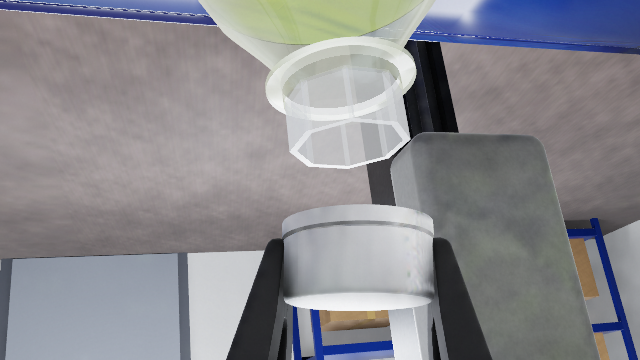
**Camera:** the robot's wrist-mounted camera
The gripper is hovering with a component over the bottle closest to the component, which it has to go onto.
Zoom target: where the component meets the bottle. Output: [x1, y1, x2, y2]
[190, 10, 520, 340]
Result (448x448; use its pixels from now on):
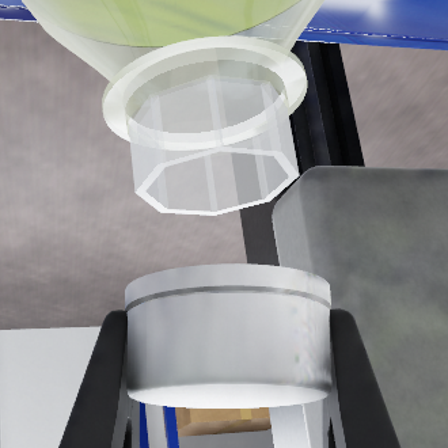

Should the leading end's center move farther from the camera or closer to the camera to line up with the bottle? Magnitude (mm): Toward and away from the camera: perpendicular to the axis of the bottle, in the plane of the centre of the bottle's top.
closer, 7.5 mm

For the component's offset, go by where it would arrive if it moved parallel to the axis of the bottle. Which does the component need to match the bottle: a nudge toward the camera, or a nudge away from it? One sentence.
It needs a nudge toward the camera.

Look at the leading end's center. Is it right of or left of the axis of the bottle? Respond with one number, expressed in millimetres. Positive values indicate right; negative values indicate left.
-0.7

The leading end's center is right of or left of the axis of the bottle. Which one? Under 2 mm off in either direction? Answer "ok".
ok

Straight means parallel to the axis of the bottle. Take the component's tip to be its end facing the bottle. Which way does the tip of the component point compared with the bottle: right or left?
Right

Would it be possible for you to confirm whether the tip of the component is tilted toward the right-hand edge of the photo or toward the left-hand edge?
It is tilted toward the right-hand edge.

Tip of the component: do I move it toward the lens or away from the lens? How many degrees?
Away from the lens, 2°

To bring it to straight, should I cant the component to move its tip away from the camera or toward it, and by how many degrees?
Tip away from the camera, 2°
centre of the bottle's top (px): (216, 184)
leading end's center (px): (226, 291)
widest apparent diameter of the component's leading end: 204 px
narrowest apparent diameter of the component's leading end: 50 px
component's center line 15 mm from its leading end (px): (229, 391)
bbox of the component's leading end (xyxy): [125, 263, 329, 314]
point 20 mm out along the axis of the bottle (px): (234, 312)
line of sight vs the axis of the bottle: 66°
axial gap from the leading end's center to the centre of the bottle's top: 14.7 mm
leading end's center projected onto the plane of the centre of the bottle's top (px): (214, 203)
